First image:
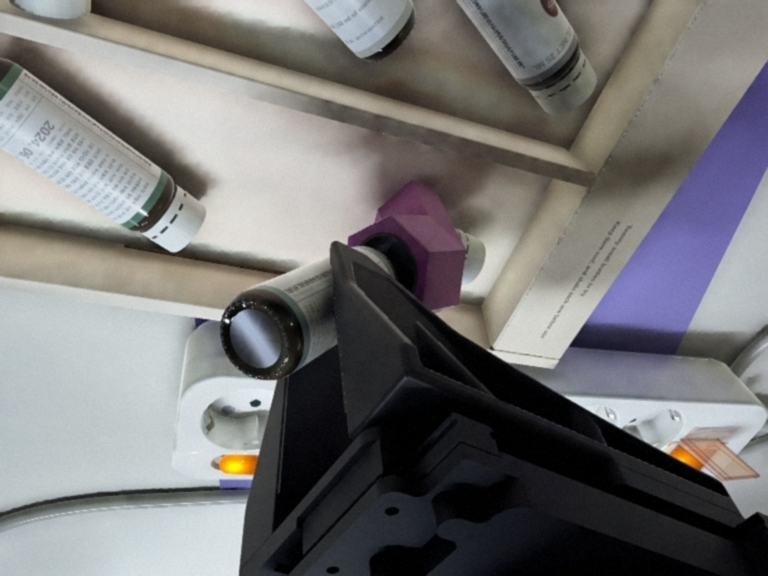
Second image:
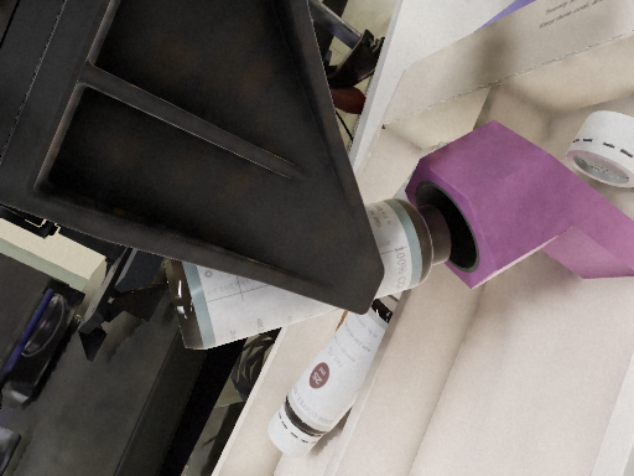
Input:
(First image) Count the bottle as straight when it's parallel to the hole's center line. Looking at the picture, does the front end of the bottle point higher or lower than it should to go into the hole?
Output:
higher
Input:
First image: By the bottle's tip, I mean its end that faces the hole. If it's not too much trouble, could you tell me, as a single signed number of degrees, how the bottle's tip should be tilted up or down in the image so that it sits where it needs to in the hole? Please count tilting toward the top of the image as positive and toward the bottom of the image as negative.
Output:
-10°
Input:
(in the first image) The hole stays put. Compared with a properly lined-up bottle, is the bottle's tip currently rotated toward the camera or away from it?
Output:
The tip is rotated 10° away from the camera.
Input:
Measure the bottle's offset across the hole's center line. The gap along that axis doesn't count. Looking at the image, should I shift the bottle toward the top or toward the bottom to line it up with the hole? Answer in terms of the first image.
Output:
Shift it toward the top of the image.
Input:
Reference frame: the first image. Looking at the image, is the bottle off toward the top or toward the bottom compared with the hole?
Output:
It's off toward the bottom of the image.
